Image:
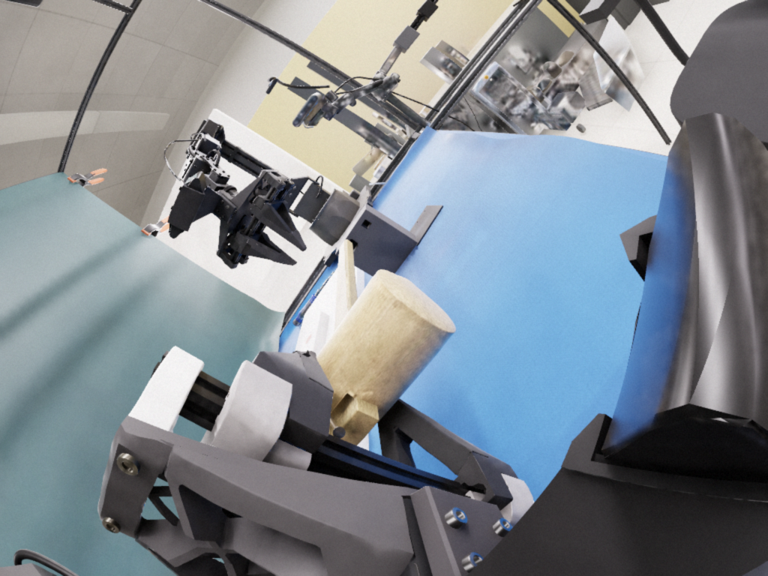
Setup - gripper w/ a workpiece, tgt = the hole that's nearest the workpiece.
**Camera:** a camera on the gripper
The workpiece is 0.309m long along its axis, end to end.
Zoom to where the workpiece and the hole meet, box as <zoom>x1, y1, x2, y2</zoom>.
<zoom>290, 190, 390, 290</zoom>
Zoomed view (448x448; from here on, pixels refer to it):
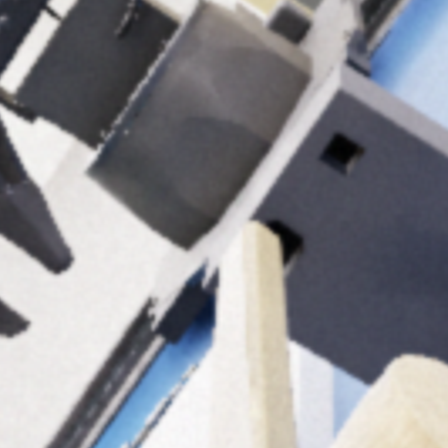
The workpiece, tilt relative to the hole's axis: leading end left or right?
left
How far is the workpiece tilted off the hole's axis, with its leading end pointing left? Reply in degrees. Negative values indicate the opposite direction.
+3
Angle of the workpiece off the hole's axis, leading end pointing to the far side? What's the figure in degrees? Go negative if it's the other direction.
+6
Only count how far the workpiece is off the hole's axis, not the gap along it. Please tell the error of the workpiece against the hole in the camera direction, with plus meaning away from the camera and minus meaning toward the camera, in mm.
-8.8 mm
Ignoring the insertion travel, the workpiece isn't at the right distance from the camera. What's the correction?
Move it farther from the camera.
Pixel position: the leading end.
(251, 253)
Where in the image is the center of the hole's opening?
(273, 253)
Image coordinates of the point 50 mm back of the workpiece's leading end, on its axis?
(251, 306)
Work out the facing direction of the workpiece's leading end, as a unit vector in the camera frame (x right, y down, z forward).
[-0.10, -0.36, 0.93]
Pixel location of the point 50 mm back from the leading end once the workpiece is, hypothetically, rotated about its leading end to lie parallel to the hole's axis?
(239, 326)
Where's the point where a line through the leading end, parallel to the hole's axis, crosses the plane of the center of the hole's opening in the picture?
(256, 221)
